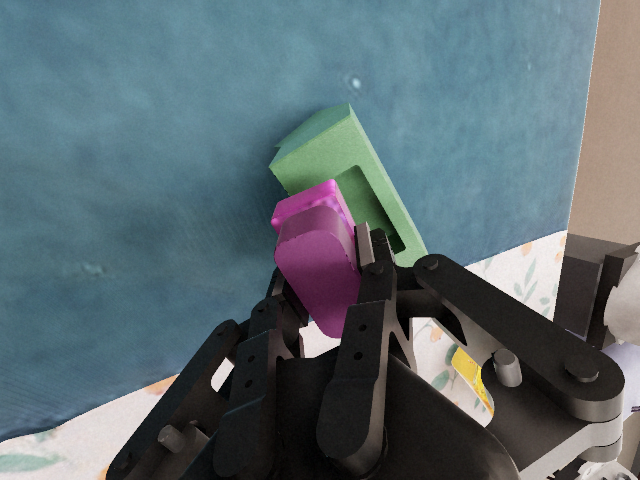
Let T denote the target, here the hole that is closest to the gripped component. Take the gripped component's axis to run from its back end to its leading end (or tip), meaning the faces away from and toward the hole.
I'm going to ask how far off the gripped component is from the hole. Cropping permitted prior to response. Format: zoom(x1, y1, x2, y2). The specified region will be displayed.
zoom(160, 120, 460, 420)
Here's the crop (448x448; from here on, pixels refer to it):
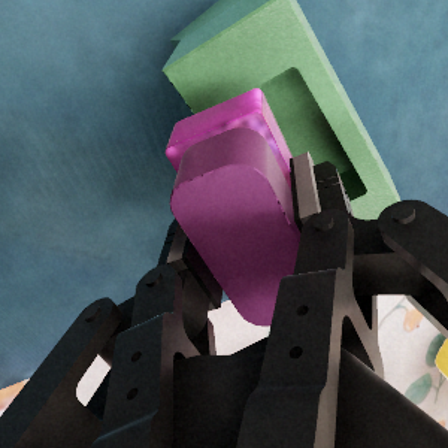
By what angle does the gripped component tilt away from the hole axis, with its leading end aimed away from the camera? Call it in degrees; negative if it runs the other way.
0
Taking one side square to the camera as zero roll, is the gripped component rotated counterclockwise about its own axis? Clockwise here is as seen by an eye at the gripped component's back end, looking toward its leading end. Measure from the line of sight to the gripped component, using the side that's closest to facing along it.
Yes
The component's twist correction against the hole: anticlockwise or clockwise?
The twist correction is anticlockwise.
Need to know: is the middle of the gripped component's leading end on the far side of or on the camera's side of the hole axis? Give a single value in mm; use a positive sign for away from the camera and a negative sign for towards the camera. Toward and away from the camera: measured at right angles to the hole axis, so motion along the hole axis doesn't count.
-3.8
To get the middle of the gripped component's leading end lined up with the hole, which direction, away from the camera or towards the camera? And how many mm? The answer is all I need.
Away, 3.8 mm
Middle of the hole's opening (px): [296, 153]
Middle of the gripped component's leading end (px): [254, 180]
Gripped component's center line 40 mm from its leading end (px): [252, 254]
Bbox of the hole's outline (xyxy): [218, 64, 369, 224]
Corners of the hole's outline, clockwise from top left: [218, 109], [295, 64], [369, 192], [298, 224]
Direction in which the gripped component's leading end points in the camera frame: [0.04, -0.53, 0.85]
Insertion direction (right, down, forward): [0.06, -0.52, 0.85]
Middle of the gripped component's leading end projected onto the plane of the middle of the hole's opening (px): [256, 146]
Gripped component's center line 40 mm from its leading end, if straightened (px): [250, 253]
